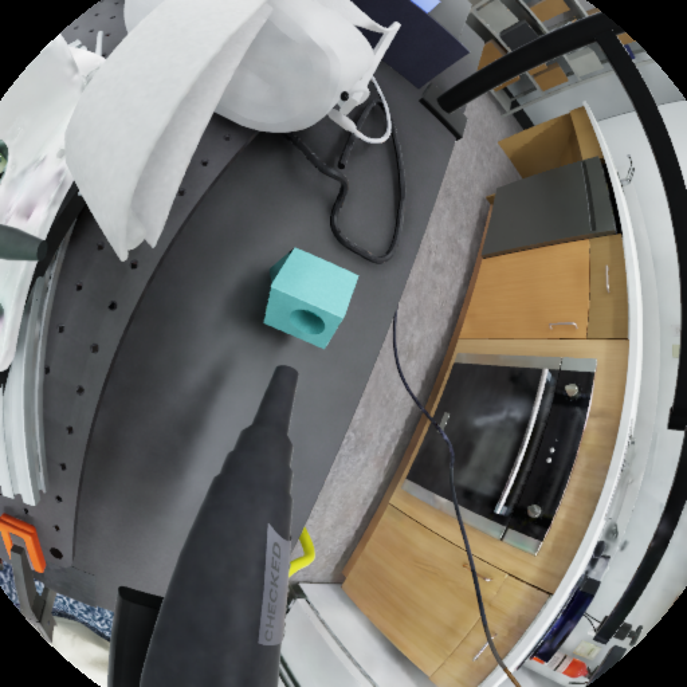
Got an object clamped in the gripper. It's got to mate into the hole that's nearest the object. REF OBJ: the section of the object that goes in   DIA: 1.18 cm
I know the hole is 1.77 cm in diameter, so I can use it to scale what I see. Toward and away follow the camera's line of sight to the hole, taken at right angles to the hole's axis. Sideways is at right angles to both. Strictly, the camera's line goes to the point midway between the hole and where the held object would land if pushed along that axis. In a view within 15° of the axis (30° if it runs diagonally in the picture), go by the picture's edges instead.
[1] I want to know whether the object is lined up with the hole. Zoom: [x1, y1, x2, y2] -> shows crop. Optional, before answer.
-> [150, 260, 370, 480]
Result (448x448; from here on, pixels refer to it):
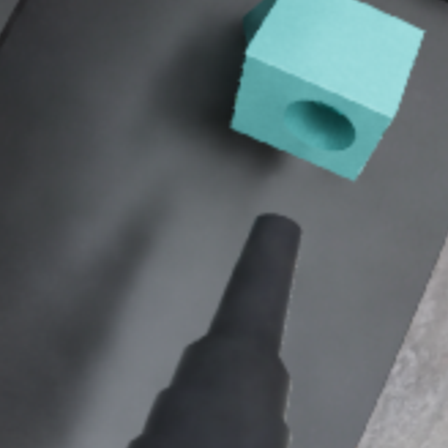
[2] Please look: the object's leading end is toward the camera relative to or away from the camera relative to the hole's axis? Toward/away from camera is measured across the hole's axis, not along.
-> Toward
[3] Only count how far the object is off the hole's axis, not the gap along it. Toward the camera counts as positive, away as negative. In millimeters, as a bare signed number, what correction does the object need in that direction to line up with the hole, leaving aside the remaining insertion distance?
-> -4
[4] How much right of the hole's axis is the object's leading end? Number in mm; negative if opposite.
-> 0
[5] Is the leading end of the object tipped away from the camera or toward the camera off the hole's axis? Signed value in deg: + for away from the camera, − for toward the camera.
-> 6
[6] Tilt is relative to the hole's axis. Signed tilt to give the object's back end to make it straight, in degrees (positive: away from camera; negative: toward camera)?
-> +6°
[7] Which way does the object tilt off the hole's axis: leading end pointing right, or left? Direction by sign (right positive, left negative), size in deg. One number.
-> -5
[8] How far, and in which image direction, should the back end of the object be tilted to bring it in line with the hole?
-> 5° to the left
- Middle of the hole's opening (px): (319, 126)
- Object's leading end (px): (278, 228)
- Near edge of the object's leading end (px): (283, 215)
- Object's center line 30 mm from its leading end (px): (237, 371)
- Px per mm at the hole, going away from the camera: 2.5
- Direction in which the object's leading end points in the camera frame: [0.14, -0.77, 0.62]
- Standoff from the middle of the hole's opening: 29 mm
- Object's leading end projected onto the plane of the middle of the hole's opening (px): (325, 117)
